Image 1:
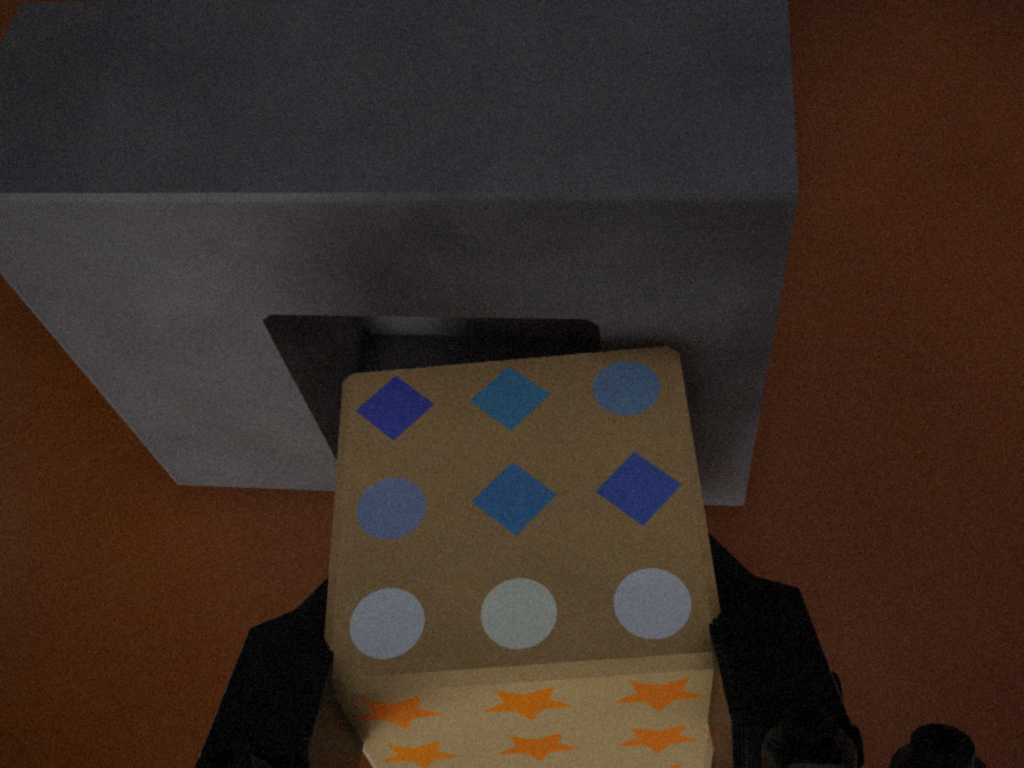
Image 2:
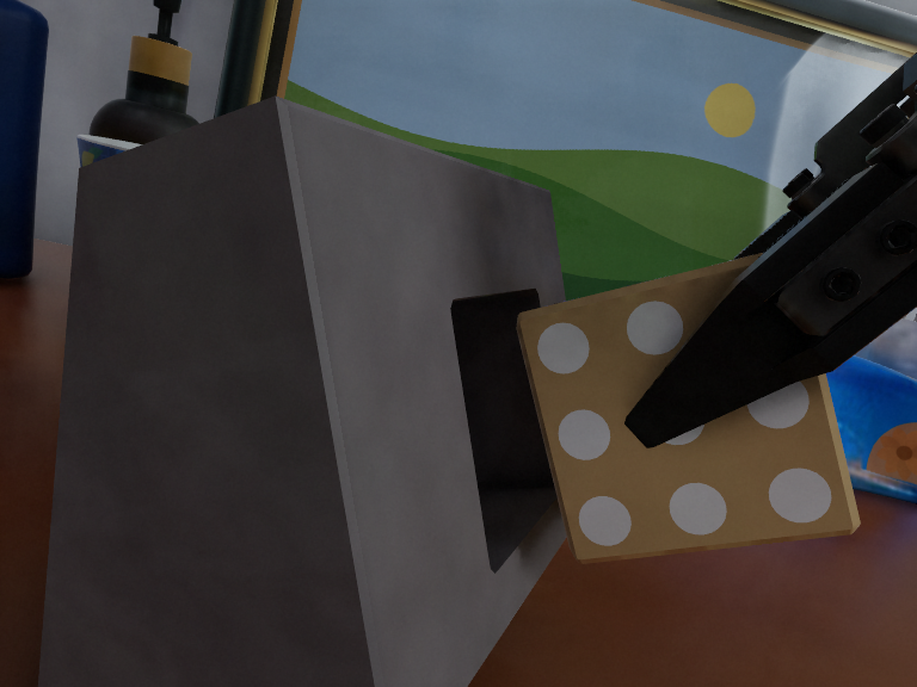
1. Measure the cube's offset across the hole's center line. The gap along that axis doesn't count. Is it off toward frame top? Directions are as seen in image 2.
No
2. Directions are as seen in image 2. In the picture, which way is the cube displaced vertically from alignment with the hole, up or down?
Down
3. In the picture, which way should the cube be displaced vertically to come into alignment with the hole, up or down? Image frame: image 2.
Up
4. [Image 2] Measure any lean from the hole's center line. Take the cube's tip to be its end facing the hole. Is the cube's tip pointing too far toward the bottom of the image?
Yes
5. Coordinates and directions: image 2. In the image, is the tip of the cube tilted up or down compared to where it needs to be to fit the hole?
down
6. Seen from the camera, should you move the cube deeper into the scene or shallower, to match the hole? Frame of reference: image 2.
Shallower
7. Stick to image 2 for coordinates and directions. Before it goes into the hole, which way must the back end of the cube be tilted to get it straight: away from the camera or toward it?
The back end must be tilted 7° toward the camera.
